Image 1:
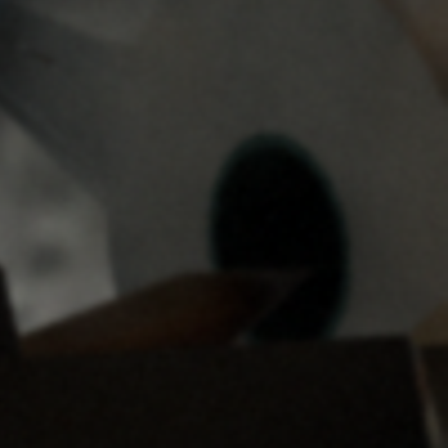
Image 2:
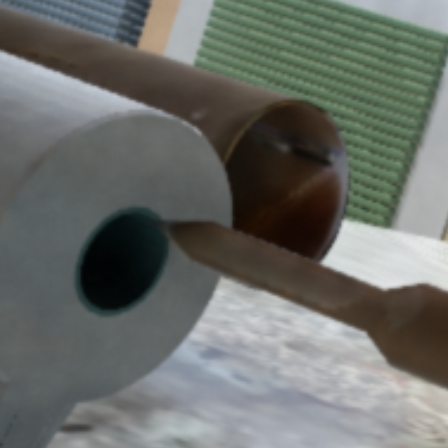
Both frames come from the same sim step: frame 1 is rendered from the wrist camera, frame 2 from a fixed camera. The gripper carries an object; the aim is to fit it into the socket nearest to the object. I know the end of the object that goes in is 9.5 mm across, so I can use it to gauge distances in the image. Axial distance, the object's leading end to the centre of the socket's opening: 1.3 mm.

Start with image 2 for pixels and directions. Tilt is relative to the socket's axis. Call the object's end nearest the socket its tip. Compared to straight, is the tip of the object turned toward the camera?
Yes
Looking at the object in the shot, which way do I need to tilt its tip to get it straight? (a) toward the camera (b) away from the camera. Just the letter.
b
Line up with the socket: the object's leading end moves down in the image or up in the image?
down
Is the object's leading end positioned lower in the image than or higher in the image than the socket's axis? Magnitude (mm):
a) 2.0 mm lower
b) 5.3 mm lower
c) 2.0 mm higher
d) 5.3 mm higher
d
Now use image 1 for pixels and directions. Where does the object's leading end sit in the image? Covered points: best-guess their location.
(316, 269)
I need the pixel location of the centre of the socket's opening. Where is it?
(277, 249)
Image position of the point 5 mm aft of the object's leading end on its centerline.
(231, 302)
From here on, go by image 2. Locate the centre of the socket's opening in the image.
(124, 261)
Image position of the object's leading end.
(149, 220)
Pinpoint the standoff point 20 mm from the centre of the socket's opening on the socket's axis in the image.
(265, 325)
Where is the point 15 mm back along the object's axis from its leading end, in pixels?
(268, 268)
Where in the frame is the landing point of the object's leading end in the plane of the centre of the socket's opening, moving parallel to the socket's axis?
(140, 216)
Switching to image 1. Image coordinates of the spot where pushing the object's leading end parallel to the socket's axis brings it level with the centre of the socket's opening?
(338, 265)
